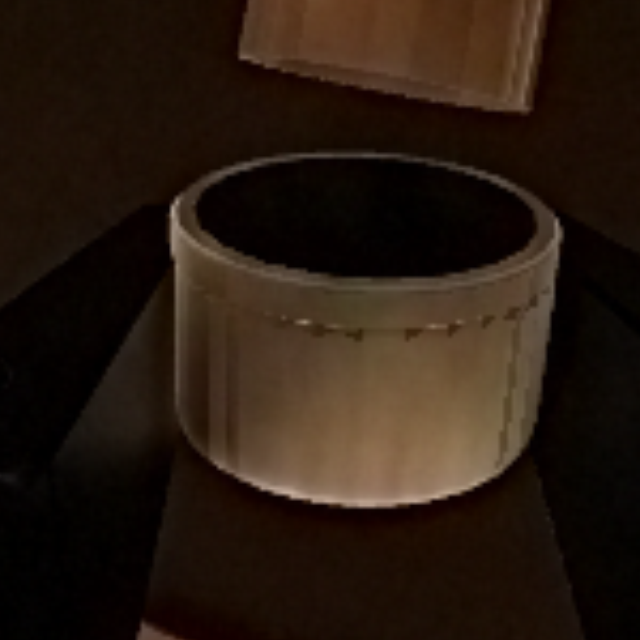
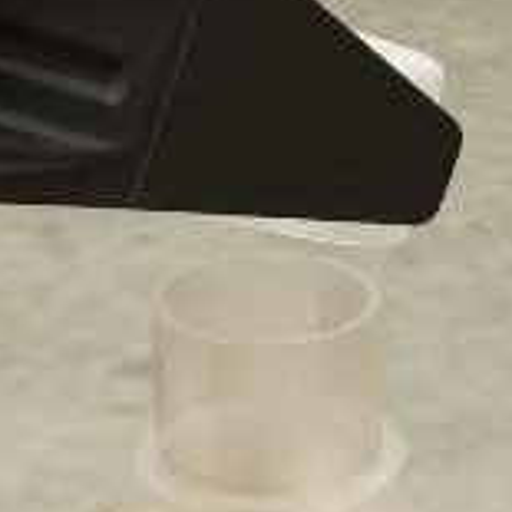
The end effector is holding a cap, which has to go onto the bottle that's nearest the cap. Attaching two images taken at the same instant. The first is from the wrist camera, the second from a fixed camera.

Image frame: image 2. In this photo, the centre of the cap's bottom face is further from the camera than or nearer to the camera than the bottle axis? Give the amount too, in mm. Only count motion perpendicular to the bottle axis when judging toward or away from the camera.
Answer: 0 mm
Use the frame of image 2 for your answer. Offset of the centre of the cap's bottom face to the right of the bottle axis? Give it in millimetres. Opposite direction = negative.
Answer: -1
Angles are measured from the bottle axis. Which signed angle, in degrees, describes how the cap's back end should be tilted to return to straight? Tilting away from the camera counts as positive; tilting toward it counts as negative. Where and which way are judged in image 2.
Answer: -14°
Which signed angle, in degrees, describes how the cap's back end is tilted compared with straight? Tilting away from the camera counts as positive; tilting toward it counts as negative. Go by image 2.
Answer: +14°
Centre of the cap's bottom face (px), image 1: [366, 209]
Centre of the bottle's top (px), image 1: [384, 84]
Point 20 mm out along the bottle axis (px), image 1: [338, 319]
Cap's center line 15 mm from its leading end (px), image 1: [357, 369]
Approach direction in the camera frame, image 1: [0.19, -0.98, -0.07]
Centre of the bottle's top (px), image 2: [266, 296]
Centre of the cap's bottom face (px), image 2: [256, 204]
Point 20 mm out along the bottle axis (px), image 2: [261, 120]
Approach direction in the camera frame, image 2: [-0.02, 0.88, 0.47]
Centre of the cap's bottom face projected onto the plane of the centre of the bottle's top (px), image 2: [258, 295]
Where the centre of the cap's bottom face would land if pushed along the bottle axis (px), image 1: [390, 84]
